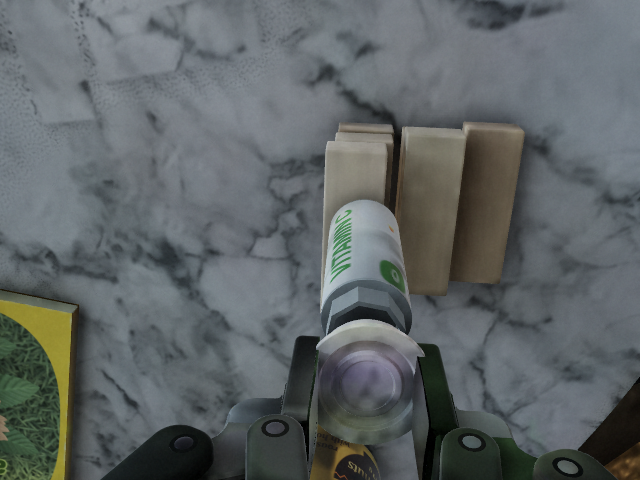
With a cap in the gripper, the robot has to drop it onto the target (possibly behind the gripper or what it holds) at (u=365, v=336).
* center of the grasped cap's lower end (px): (366, 365)
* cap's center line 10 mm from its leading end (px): (367, 381)
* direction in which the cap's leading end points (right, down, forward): [0.05, -0.25, 0.97]
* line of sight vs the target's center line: 32°
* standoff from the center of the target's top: 7.2 mm
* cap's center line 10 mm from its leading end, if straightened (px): (366, 386)
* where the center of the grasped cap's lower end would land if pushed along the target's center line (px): (366, 351)

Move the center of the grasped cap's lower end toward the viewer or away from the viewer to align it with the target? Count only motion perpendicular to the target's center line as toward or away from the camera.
toward

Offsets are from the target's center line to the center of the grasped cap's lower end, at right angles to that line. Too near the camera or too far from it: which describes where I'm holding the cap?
Too far from it.

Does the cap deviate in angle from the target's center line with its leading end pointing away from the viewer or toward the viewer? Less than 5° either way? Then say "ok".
away

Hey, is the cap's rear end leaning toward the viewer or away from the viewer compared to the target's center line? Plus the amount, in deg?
toward, 9°
